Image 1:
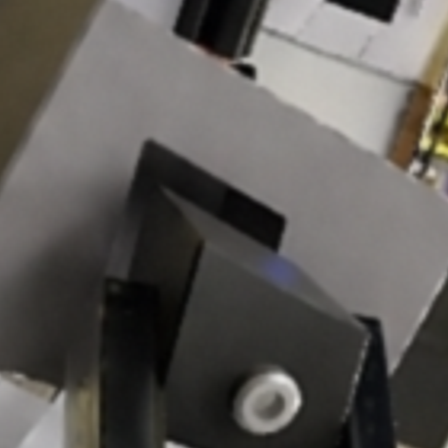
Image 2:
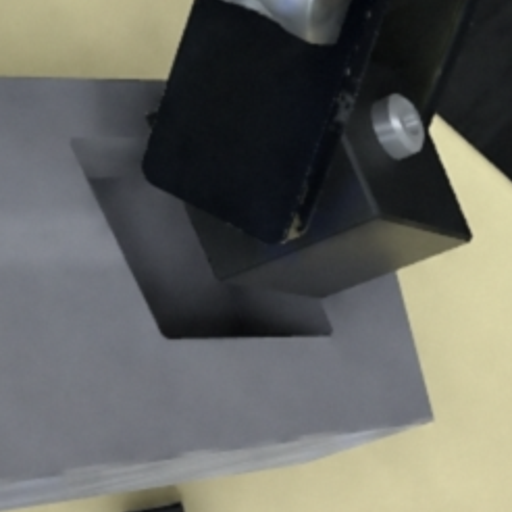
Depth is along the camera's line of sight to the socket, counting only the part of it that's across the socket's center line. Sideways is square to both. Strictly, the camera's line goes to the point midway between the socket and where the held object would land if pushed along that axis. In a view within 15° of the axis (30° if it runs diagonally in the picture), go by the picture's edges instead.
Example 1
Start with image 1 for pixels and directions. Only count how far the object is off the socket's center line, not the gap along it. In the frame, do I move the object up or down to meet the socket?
up
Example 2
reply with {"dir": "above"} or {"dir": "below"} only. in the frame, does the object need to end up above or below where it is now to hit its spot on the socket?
{"dir": "above"}
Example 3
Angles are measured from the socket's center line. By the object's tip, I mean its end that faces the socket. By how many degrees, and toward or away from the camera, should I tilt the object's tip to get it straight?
16 degrees, toward the camera.
